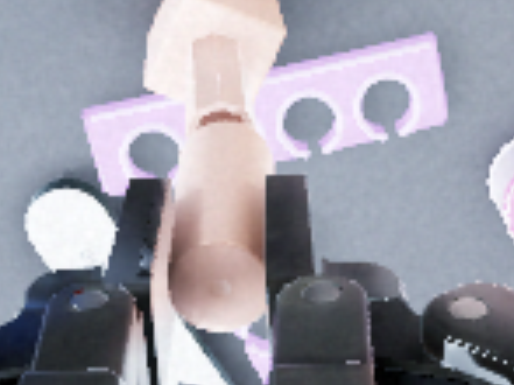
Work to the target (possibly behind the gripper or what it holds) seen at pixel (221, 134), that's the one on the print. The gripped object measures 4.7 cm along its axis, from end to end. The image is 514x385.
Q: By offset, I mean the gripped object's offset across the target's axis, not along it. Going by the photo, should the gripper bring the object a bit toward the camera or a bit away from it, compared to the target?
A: A bit toward the camera, 4.4 mm.
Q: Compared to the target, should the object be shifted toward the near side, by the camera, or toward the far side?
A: Toward the near side, 4.4 mm.
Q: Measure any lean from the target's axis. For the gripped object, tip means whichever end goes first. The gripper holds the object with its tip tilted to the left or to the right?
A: The tip is tilted to the right.
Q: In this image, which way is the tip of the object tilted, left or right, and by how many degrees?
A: Right, 4 degrees
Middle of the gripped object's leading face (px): (226,164)
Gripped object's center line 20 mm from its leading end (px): (223,211)
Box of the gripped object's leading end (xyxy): [179, 121, 273, 206]
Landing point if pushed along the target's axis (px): (225,155)
